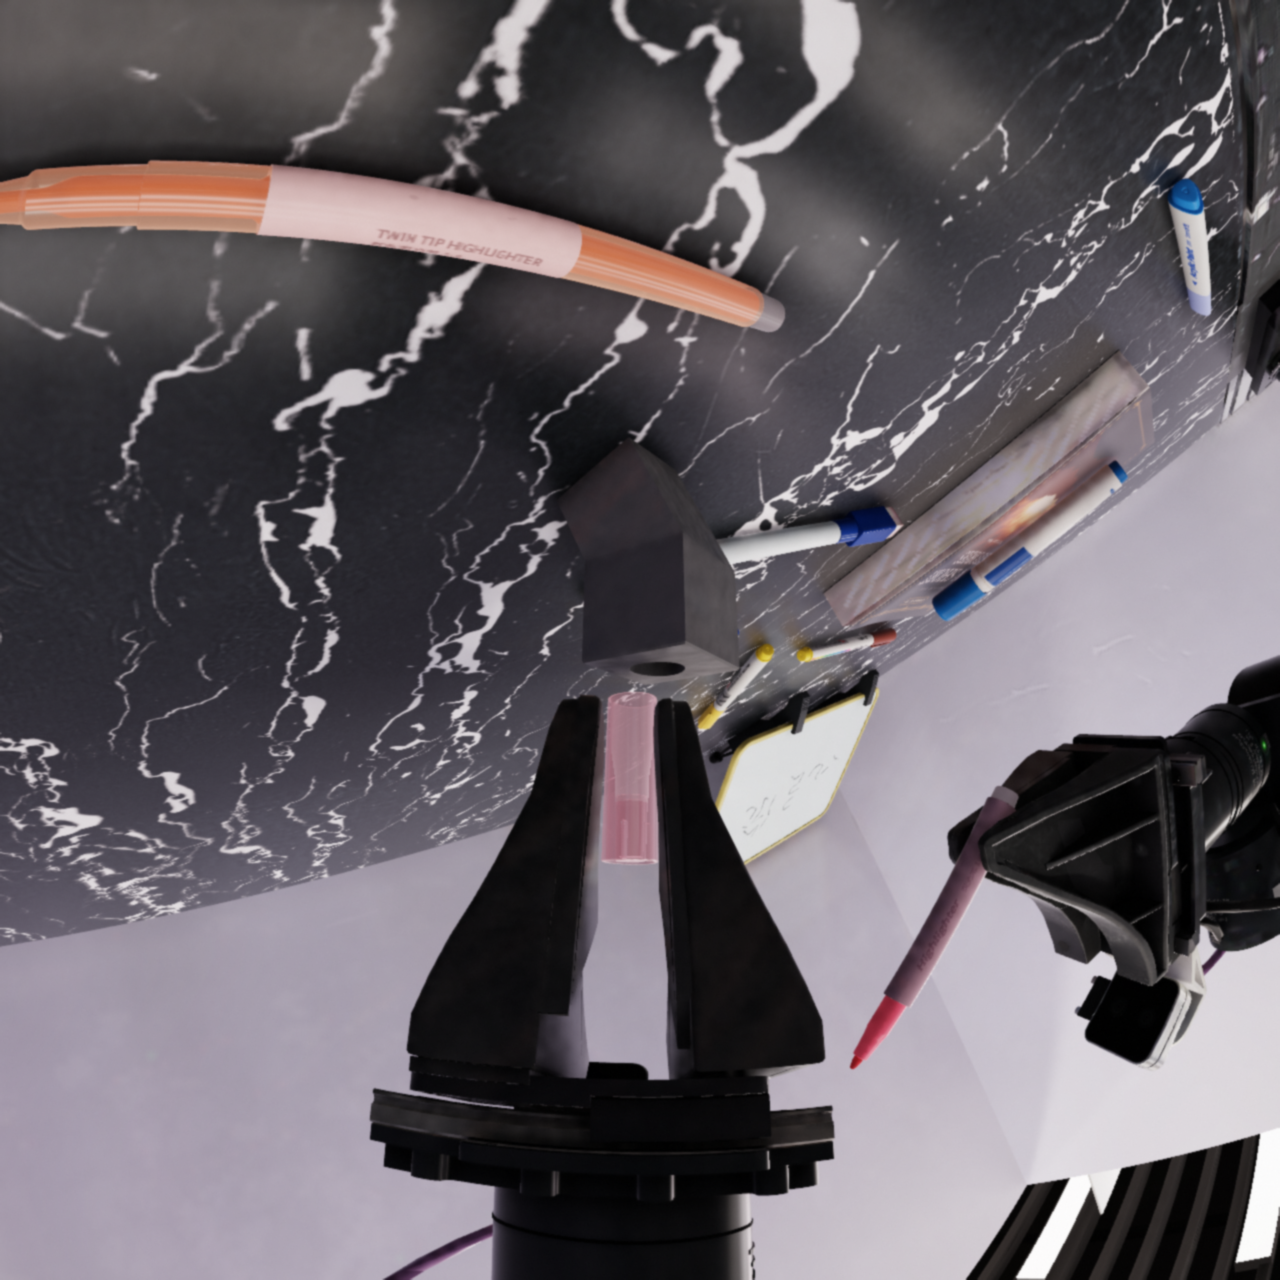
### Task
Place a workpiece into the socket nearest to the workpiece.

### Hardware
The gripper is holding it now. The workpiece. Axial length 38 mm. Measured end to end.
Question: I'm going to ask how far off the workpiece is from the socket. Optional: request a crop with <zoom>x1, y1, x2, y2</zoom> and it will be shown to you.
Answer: <zoom>520, 570, 820, 870</zoom>
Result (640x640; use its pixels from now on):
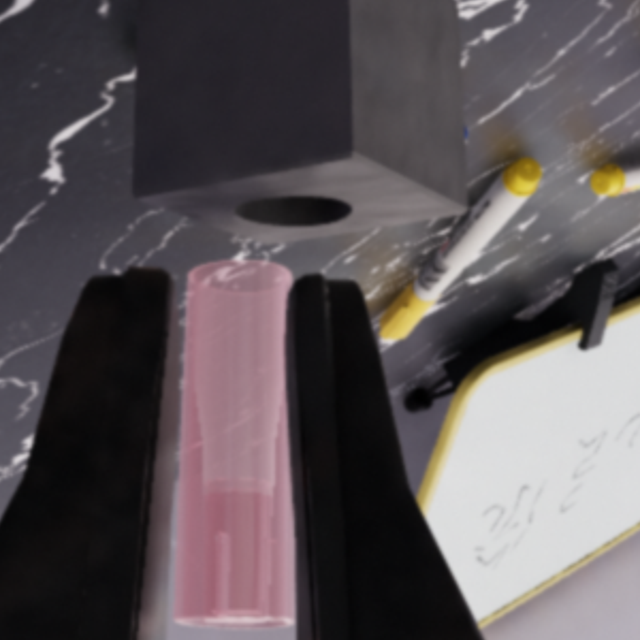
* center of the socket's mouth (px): [294, 211]
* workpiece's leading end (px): [241, 276]
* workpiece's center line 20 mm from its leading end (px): [238, 452]
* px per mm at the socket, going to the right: 8.8
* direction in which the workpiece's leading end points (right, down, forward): [0.01, -0.91, 0.42]
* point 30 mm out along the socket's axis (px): [295, 475]
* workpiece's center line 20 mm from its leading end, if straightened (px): [241, 455]
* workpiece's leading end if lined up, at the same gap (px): [294, 280]
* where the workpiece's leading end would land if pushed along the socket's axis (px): [241, 207]

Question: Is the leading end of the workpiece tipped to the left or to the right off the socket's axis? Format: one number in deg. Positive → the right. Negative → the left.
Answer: +0.6

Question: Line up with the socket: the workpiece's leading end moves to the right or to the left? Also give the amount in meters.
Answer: 0.0059 m right

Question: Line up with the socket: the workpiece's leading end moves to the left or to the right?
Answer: right

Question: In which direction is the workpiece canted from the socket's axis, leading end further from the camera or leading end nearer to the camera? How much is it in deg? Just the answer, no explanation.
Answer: 7.2° further

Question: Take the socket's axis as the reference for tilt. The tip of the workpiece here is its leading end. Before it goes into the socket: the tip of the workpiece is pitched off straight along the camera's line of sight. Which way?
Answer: Away from the lens

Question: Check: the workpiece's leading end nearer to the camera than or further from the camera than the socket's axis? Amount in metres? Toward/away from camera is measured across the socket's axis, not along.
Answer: 0.0018 m nearer

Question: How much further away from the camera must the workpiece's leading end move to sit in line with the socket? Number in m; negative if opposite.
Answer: +0.0018
